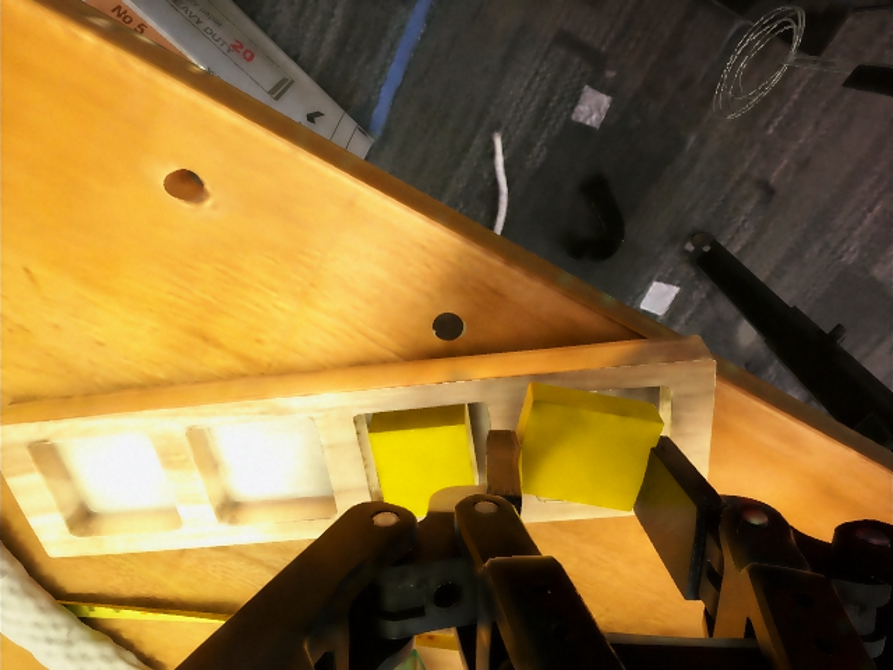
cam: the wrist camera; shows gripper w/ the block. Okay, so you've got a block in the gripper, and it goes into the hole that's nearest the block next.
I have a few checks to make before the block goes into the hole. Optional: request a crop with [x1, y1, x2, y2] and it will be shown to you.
[340, 140, 750, 550]
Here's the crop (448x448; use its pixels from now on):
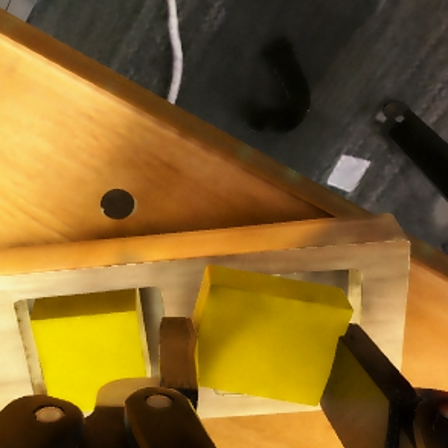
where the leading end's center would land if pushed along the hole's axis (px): (249, 285)
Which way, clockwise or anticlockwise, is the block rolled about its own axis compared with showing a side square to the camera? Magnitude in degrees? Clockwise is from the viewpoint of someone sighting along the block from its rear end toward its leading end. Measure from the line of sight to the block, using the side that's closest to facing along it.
clockwise, 29°
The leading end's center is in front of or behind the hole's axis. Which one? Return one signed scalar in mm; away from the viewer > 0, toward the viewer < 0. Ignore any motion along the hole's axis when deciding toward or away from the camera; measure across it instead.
-18
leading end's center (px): (259, 324)
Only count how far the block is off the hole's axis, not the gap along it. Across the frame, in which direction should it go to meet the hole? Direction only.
right
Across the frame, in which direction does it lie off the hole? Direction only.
left
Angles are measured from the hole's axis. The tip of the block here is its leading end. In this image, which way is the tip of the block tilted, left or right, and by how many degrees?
Left, 2 degrees
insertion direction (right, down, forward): [0.04, -0.45, 0.89]
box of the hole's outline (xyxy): [204, 266, 361, 396]
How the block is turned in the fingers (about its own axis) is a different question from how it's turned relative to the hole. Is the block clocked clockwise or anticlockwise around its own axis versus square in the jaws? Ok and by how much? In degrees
clockwise, 9°
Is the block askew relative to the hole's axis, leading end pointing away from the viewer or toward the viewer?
away
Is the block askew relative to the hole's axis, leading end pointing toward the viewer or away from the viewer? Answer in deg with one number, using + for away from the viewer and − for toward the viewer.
5
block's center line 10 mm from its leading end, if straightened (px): (265, 350)
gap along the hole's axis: 17 mm
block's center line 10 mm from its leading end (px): (266, 347)
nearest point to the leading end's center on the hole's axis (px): (295, 376)
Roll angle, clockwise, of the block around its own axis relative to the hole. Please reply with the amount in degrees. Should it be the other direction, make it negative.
17
